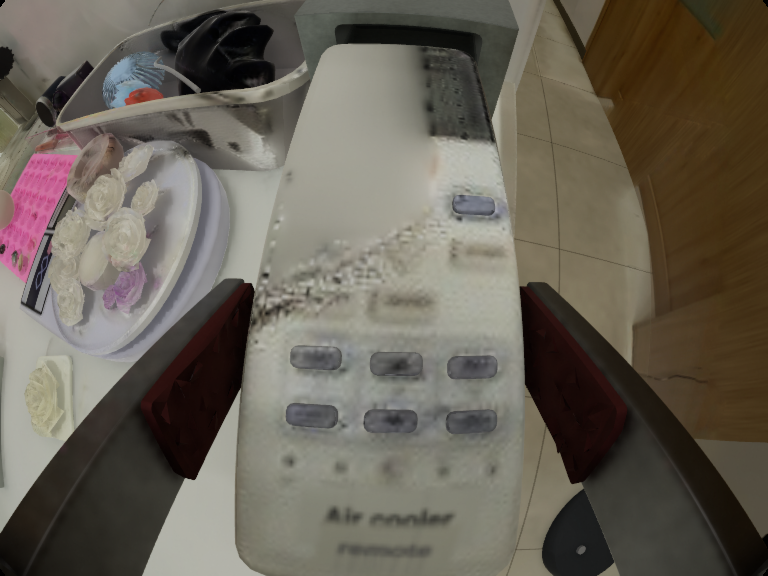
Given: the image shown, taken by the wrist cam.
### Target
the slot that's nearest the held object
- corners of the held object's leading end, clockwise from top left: (332, 42), (466, 48), (459, 81), (336, 76)
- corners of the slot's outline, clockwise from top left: (333, 24), (484, 34), (476, 71), (339, 61)
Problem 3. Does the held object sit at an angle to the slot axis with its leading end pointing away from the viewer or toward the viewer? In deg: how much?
3° away
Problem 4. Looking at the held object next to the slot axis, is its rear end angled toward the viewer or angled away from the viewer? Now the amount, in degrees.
3° toward
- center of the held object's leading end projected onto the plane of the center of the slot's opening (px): (401, 48)
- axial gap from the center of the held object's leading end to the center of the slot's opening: 9.5 mm
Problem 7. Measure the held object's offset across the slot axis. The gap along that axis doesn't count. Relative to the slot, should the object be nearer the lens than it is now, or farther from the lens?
Nearer
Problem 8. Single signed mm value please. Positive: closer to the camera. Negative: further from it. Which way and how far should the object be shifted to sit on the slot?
2.0
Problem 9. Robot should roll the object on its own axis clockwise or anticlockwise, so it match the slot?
anticlockwise
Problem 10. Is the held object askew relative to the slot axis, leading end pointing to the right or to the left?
left
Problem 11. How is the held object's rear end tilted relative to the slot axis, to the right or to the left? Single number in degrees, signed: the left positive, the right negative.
-5
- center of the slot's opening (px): (407, 45)
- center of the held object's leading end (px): (398, 60)
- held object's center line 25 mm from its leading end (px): (397, 99)
